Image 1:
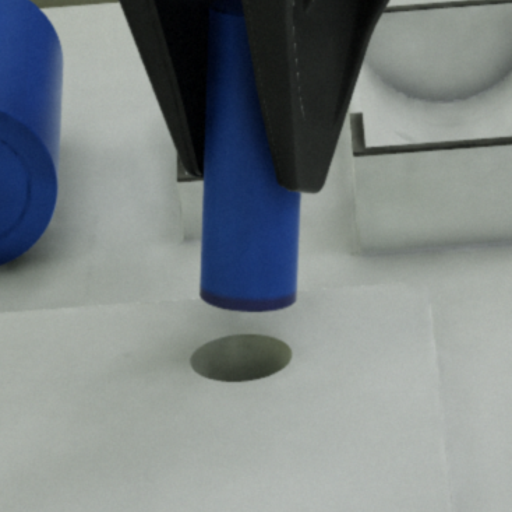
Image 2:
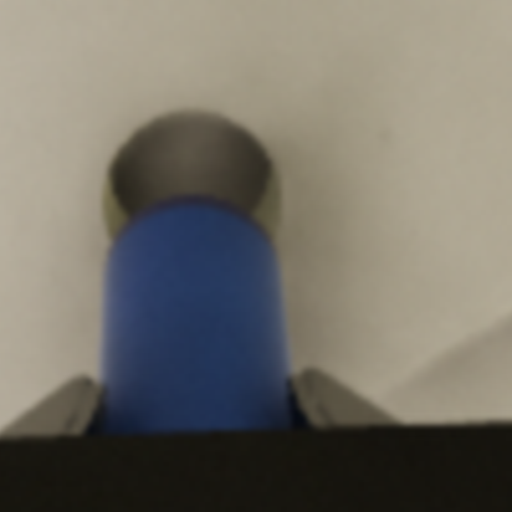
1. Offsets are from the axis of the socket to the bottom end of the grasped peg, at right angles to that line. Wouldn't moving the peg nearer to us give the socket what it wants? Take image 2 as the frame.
Yes
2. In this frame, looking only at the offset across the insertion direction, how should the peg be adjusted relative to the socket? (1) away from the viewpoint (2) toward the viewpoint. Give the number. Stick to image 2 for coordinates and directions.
2
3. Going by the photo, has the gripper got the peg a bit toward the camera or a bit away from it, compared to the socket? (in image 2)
A bit away from the camera, 3.5 mm.
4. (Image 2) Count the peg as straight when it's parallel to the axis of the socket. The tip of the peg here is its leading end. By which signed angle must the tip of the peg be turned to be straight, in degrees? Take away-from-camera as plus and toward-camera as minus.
+13°
